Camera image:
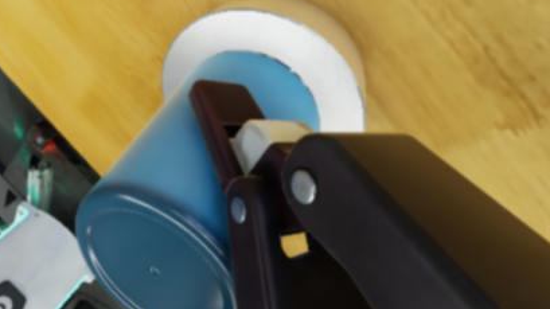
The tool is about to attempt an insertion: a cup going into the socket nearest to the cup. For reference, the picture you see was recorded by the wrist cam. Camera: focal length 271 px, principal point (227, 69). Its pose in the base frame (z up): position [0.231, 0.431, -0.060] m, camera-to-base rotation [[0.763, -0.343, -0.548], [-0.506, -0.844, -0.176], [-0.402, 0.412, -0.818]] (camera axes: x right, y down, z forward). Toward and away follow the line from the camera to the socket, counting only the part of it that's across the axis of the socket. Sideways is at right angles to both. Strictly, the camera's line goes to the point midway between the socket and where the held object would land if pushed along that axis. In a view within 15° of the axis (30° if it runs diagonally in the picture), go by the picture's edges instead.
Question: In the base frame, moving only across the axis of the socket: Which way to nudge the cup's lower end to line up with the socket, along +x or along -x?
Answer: -x
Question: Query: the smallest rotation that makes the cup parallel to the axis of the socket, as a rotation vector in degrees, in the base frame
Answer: [3, -6, 0]
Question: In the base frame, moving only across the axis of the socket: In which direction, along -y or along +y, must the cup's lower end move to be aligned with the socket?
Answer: -y
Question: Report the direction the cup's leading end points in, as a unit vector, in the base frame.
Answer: [-0.10, -0.05, -0.99]
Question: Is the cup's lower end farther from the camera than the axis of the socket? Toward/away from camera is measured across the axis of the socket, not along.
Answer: No
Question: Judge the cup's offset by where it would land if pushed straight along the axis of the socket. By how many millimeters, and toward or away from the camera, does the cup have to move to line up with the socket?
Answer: 5.6 mm away from the camera.
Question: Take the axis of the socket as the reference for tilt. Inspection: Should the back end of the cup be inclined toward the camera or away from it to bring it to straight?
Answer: The back end should be inclined 6° away from the camera.
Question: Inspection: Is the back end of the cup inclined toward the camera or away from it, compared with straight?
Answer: The back end is inclined 6° toward the camera.
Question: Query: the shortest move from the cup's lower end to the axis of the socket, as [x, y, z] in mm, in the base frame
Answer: [-4.8, -2.9, 0.0]
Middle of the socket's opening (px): (248, 112)
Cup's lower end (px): (243, 120)
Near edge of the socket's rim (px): (280, 61)
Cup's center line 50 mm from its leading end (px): (204, 187)
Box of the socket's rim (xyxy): [190, 49, 319, 166]
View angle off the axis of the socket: 39°
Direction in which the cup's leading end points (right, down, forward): [0.35, -0.33, 0.88]
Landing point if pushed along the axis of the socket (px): (252, 106)
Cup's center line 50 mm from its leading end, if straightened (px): (198, 194)
